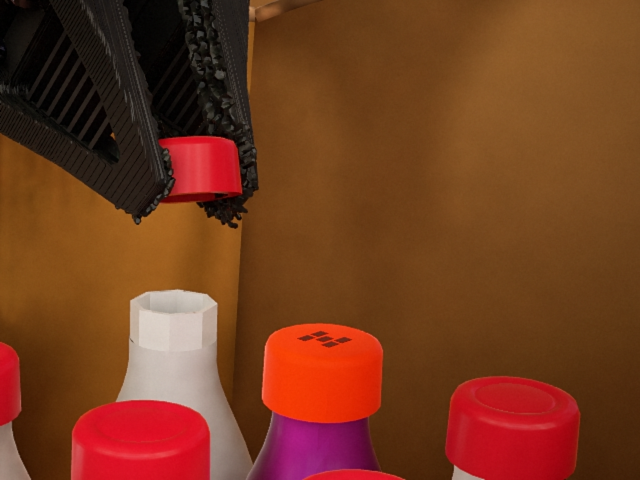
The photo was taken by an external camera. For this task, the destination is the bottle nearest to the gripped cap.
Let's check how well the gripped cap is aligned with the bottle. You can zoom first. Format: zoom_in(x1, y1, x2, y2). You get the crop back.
zoom_in(0, 50, 320, 370)
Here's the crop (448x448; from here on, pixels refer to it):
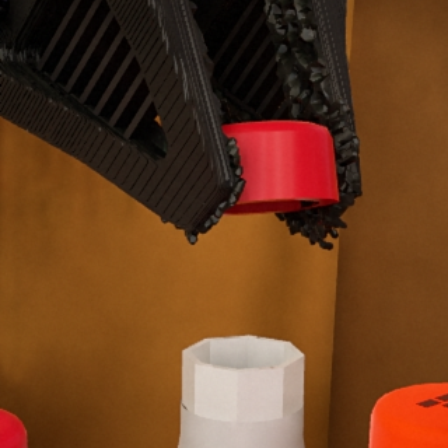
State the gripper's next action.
Tilt the gripped cap's back end 6° right and 18° towards the camera, pivoting on its leading end. Shift the gripped cap 3.1 mm left and 5.5 mm away from the camera. Then guide it straight on.
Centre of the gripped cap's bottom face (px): (262,207)
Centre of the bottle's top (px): (243,352)
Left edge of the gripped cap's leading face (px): (185,212)
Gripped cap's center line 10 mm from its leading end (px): (258,155)
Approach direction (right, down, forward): [-0.05, 0.97, 0.24]
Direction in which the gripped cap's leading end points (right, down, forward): [0.08, 1.00, -0.05]
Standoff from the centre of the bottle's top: 31.1 mm
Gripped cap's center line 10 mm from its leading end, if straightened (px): (263,155)
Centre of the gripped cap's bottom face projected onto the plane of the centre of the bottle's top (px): (259,361)
